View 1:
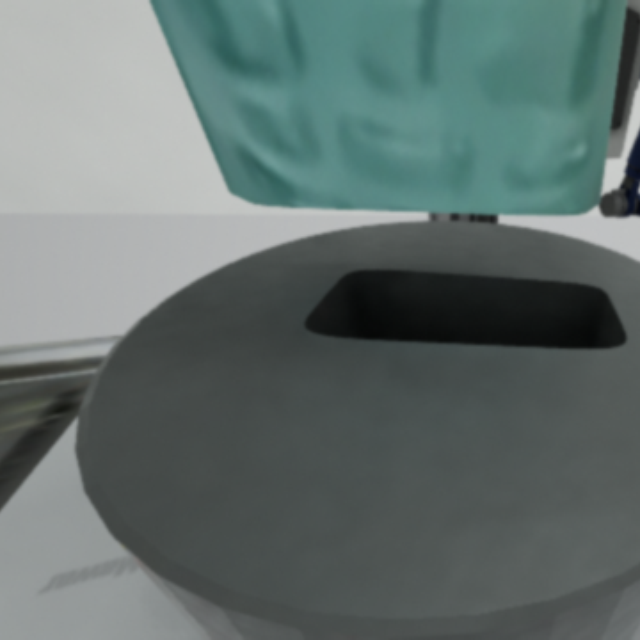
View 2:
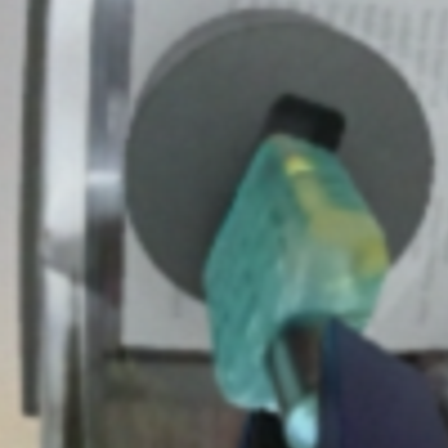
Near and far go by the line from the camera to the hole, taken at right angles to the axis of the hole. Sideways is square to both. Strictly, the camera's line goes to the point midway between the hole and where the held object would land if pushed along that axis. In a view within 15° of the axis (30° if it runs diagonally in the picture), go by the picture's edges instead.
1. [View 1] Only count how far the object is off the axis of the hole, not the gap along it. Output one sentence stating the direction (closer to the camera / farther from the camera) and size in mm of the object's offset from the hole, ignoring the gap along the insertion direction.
The object is 5 mm farther from the camera.
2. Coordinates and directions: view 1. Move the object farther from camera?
No
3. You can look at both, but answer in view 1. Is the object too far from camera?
Yes
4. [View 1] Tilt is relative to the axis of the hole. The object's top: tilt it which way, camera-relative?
Away from the camera.
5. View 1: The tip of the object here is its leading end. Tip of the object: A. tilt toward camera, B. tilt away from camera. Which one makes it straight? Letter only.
A
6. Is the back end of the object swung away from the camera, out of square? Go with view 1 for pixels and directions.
No
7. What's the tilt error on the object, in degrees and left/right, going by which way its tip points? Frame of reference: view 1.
4° right
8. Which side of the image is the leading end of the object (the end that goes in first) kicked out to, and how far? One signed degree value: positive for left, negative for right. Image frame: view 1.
-4°
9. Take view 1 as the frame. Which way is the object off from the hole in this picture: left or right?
left
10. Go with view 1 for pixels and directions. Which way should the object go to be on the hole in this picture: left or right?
right
